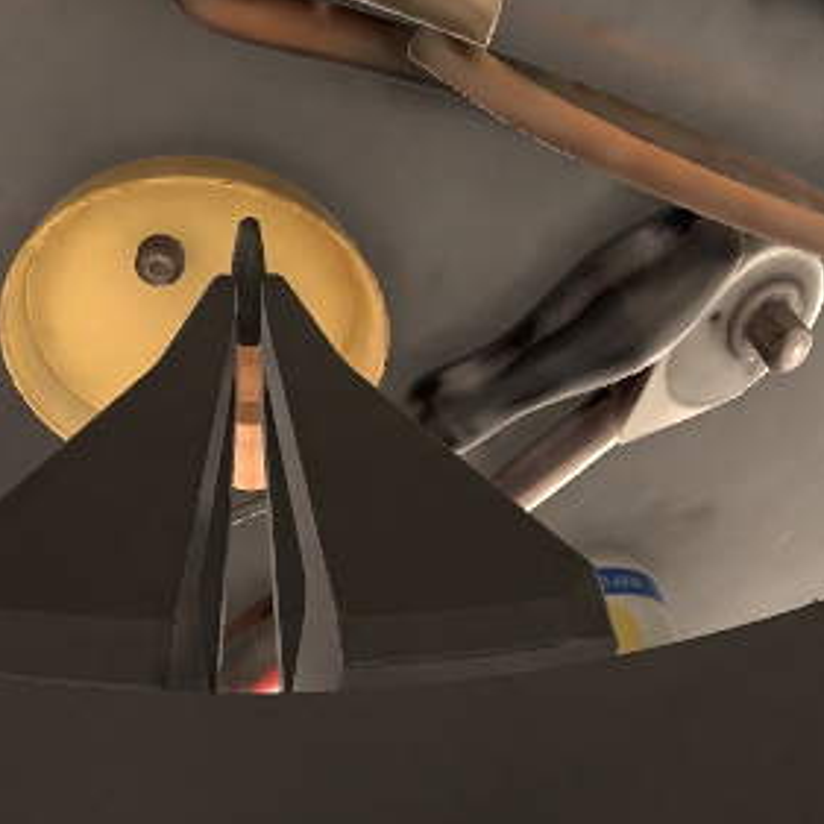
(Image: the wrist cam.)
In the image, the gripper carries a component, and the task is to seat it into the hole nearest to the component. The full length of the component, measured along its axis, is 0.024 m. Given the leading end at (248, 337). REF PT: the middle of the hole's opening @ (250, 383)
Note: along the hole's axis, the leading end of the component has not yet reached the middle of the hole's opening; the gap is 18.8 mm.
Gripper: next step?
Swing the component's tail end 5° to the near side, pivoting on its leading end. Move the component 3.9 mm to the far side. Then guide it straight in.
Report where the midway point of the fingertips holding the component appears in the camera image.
(248, 303)
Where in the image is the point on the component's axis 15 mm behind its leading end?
(248, 268)
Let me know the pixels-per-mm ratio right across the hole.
5.5
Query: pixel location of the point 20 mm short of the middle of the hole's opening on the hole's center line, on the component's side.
(249, 314)
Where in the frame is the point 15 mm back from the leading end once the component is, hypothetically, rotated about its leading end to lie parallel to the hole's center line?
(247, 274)
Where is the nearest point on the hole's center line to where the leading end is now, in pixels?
(249, 318)
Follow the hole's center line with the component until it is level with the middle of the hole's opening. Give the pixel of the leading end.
(249, 401)
